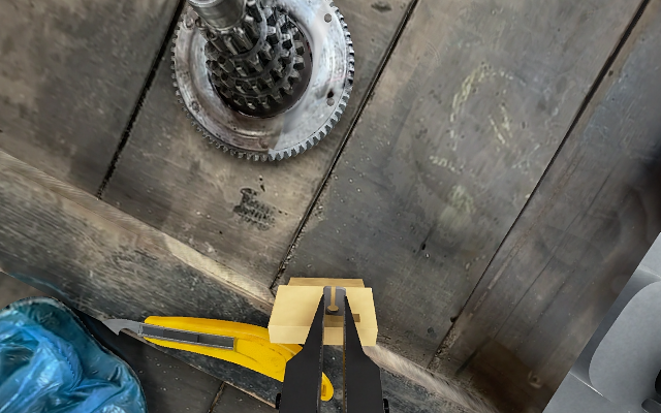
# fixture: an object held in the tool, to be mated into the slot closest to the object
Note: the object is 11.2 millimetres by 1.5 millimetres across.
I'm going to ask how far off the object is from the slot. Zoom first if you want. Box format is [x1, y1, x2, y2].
[270, 240, 380, 350]
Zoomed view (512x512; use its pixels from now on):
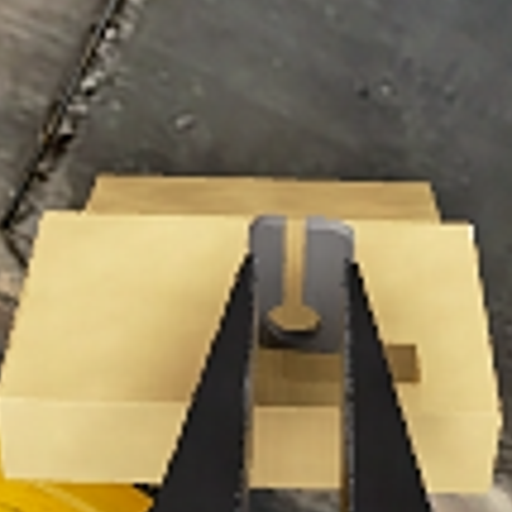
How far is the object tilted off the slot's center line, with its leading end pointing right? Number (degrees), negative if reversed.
+1
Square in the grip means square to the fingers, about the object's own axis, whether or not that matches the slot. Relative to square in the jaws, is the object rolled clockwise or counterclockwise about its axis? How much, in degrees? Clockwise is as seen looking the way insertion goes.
3° clockwise
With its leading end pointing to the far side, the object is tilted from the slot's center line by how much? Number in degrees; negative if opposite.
0
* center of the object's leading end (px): (299, 347)
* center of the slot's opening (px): (350, 361)
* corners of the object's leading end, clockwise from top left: (251, 338), (348, 345), (348, 356), (250, 349)
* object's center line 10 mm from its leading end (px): (300, 283)
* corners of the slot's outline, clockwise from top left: (282, 339), (417, 343), (420, 384), (281, 380)
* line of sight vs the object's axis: 39°
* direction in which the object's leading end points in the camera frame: [0.00, 0.88, 0.48]
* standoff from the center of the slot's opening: 1 mm
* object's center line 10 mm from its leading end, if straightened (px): (301, 283)
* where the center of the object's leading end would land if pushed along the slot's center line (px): (299, 354)
